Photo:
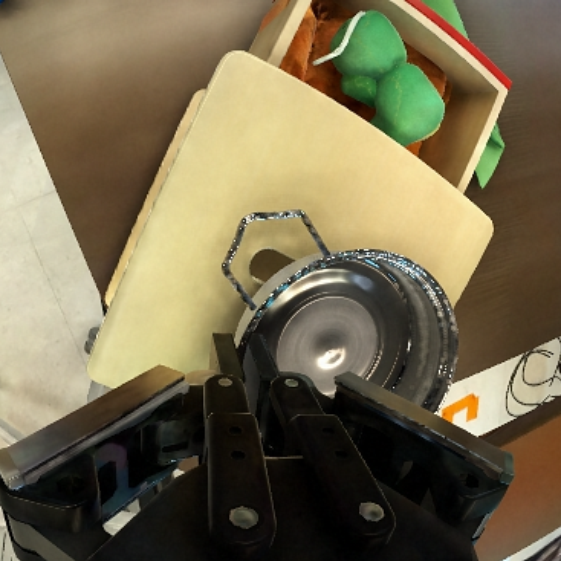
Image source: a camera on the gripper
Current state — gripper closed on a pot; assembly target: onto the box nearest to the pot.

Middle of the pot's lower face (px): (328, 348)
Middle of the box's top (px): (310, 292)
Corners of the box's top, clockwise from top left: (230, 42), (498, 225), (344, 470), (81, 377)
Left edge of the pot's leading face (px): (234, 348)
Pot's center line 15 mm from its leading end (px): (341, 362)
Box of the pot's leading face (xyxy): [235, 253, 409, 431]
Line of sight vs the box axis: 27°
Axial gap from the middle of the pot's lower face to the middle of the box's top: 2.7 mm
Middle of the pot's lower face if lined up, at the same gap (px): (313, 294)
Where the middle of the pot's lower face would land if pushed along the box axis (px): (326, 346)

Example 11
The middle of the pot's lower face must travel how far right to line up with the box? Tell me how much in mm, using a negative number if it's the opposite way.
-10.9

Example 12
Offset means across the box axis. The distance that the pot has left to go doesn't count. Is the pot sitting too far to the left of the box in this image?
No

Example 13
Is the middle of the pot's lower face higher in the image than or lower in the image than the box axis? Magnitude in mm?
24.7 mm lower

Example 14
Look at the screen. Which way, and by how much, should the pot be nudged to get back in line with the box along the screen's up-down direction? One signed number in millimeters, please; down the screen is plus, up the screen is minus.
-24.7 mm

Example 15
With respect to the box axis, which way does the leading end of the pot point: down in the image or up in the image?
Down

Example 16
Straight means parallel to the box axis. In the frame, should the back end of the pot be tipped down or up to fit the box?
down

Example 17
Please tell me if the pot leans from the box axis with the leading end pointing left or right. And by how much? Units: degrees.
1° left
